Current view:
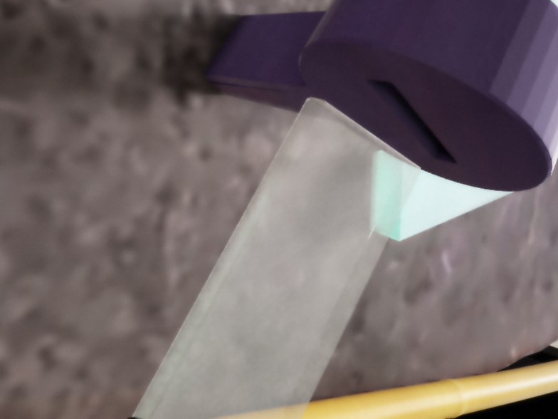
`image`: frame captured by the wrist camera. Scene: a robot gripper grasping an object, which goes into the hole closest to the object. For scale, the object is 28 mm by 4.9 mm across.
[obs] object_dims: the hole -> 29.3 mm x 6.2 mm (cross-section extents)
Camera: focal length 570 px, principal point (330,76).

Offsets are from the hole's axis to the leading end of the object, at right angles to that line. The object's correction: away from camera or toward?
Away from the camera.

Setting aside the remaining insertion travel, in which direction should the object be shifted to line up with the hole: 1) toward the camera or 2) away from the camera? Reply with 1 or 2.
2

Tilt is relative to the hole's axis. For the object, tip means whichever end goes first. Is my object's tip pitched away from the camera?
No.

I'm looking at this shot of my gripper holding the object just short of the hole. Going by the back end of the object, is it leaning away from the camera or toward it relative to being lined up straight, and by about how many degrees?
Away from the camera, 9°

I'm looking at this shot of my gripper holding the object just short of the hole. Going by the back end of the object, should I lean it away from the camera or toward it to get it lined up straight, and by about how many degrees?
Toward the camera, 9°

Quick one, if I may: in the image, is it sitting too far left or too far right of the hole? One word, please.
left
